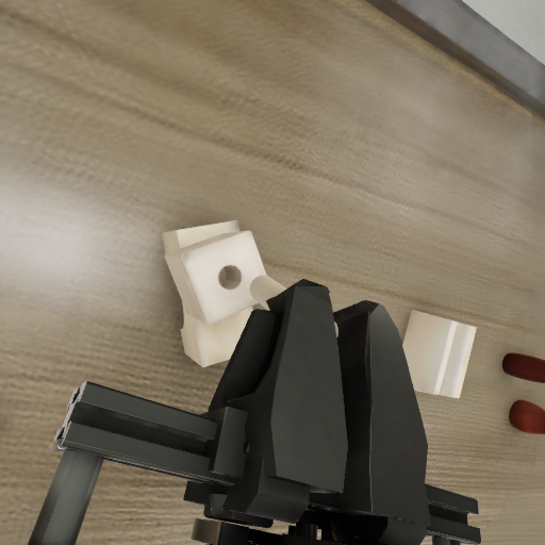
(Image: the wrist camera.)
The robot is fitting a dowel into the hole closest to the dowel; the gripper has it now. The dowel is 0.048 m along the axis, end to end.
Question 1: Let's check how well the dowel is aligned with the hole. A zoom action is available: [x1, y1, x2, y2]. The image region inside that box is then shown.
[190, 230, 300, 340]
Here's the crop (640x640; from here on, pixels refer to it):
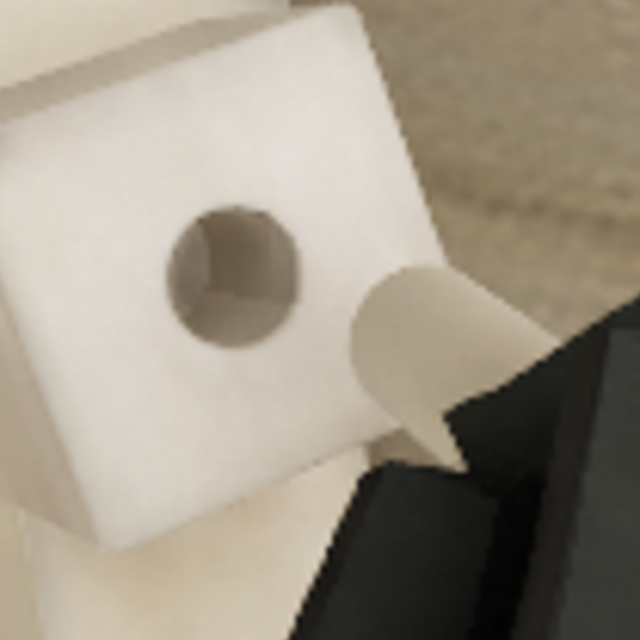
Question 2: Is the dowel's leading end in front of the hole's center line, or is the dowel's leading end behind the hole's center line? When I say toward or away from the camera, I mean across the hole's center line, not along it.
Behind
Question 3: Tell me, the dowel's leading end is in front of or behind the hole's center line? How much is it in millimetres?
Behind, 5 mm
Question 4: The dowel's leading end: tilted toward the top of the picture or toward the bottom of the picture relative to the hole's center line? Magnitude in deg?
Up, 11.0°
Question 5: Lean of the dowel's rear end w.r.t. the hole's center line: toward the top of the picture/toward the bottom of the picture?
Down
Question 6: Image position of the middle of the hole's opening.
(237, 278)
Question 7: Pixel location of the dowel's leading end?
(418, 337)
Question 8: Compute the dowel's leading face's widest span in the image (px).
154 px
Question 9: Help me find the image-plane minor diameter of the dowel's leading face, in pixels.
139 px
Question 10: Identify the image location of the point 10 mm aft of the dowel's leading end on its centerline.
(474, 381)
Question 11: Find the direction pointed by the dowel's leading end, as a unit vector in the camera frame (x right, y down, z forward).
[-0.34, -0.22, 0.91]
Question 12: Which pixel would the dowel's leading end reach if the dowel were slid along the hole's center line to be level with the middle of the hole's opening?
(294, 315)
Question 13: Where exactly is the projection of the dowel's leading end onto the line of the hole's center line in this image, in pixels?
(356, 295)
